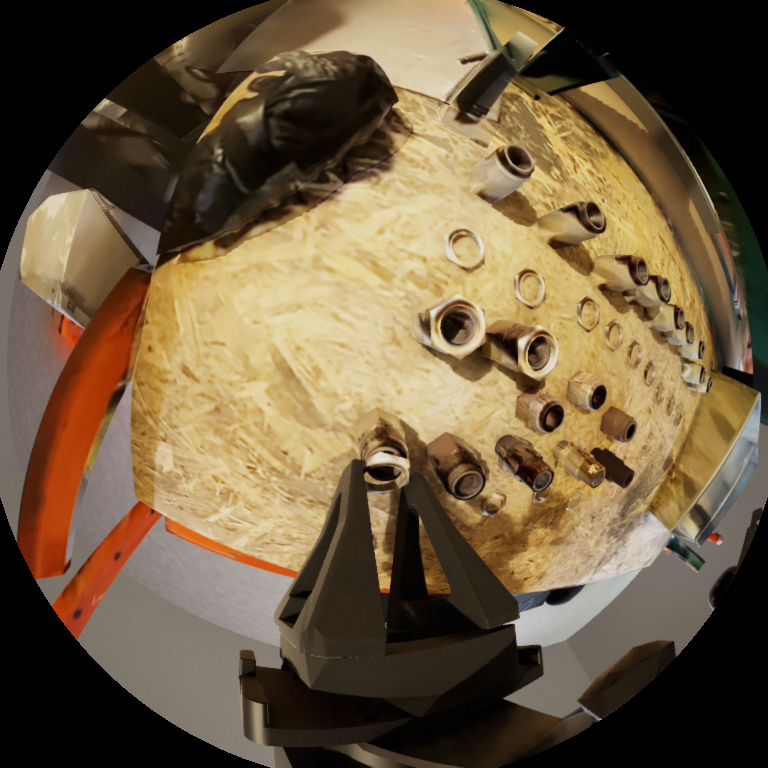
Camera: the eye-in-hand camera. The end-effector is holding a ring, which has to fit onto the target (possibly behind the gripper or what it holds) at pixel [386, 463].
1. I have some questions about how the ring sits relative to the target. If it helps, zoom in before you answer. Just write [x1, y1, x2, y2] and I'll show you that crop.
[320, 410, 420, 510]
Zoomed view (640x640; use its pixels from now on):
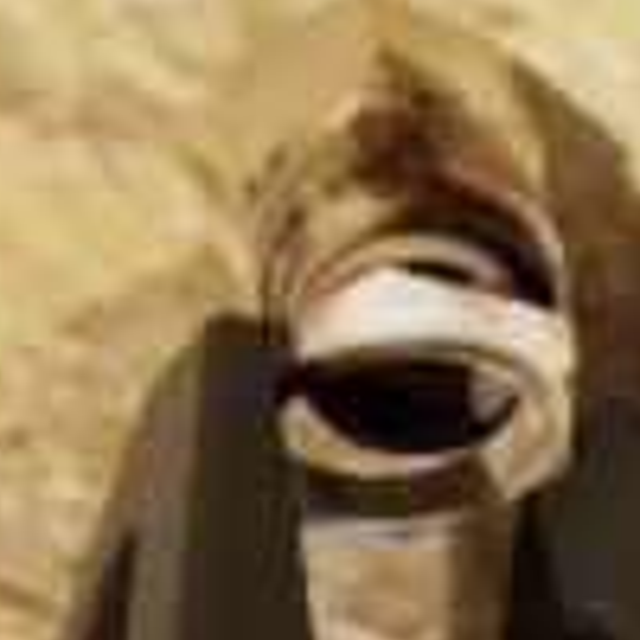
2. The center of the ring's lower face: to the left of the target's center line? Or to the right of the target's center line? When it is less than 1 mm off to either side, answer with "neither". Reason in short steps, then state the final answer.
Leading end at (394, 399), target at (425, 344)
Gap along the axis ≈ 7.6 mm
Pushed straight on, it lands at (383, 346)
Its miss has a component of 42.0 px to the left
Scale that way ≈ 12.98 px/mm
Offset = 42.0 / 12.98 = 3.2 mm
So: left
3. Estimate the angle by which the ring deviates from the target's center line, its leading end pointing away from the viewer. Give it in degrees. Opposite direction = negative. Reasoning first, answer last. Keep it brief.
If it were straight, the ring would be seen about 33° from end-on
It's seen about 52° from end-on
Its rear end leans 52 - 33 = 19° away from the viewer, so its leading end points toward the viewer
So: -19
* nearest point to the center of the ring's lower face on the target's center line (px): (438, 396)
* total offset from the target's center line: 3.3 mm
